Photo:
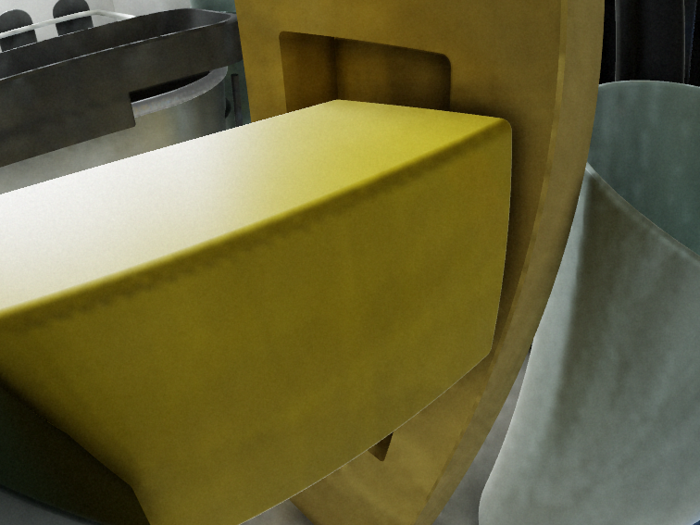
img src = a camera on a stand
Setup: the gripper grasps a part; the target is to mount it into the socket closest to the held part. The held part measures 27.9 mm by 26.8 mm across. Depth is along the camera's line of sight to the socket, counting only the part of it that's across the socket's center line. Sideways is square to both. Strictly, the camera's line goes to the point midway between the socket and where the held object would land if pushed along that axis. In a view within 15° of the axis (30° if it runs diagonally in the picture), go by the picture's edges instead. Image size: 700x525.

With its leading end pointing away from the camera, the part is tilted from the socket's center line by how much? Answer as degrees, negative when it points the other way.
-2
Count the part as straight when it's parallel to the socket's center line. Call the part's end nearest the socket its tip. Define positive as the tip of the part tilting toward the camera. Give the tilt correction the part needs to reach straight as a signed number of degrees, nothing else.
-2
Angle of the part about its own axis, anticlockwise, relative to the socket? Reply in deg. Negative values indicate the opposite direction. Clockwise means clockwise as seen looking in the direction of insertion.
9
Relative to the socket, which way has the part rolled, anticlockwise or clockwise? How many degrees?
anticlockwise, 9°
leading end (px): [418, 218]
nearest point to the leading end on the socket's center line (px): [341, 153]
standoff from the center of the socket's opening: 3 mm
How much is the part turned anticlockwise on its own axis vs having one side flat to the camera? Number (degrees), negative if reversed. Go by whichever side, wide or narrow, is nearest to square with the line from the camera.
-36
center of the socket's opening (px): [357, 144]
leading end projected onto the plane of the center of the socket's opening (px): [432, 206]
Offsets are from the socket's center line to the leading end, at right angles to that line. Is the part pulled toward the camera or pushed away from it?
pulled
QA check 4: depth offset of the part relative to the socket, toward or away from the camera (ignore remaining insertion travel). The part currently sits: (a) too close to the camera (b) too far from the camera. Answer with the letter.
a
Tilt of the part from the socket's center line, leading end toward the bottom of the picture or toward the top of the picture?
down
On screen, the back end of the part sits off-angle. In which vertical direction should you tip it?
Down
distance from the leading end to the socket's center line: 14 mm
